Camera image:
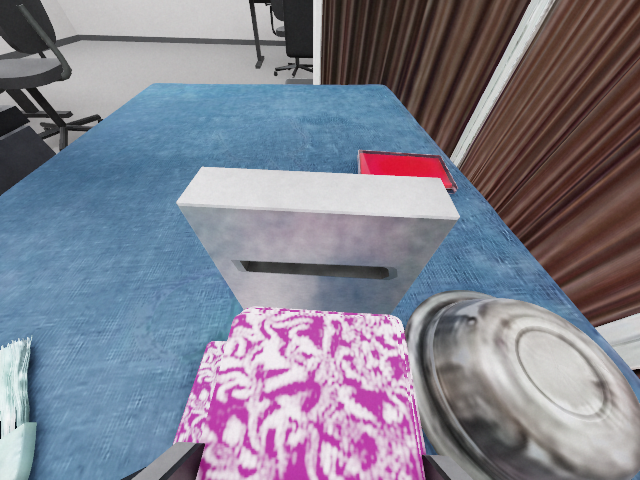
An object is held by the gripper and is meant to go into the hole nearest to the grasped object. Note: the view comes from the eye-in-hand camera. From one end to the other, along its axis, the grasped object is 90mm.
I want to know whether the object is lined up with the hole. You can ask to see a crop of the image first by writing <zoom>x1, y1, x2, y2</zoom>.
<zoom>140, 120, 500, 480</zoom>
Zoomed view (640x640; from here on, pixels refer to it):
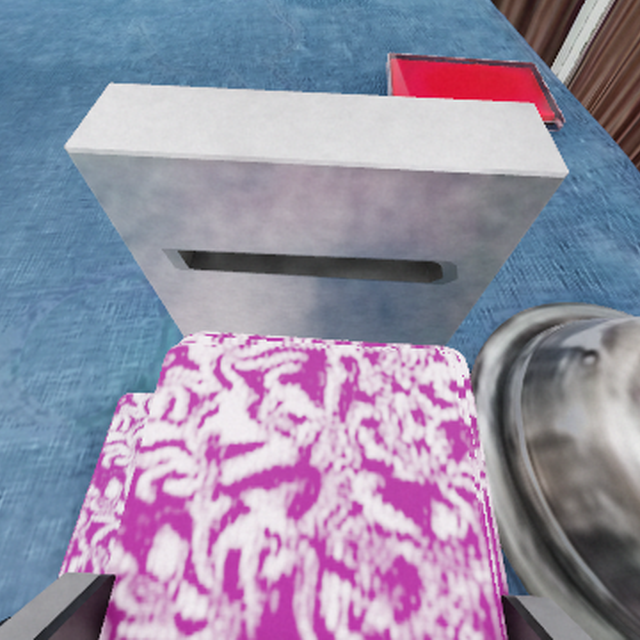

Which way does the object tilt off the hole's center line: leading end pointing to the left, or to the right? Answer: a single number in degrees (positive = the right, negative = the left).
-0.2

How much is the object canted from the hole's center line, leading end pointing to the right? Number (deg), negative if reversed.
-0.2

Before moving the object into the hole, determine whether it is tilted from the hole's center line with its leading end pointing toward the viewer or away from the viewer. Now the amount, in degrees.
toward, 1.8 degrees

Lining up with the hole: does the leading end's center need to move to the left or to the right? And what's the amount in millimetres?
left, 3.4 mm
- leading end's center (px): [322, 340]
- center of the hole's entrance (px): [312, 265]
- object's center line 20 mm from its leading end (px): [316, 450]
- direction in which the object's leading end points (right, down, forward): [0.05, -0.79, 0.61]

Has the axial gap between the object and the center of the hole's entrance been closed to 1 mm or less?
no
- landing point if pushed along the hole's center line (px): [325, 266]
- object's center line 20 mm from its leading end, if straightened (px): [316, 449]
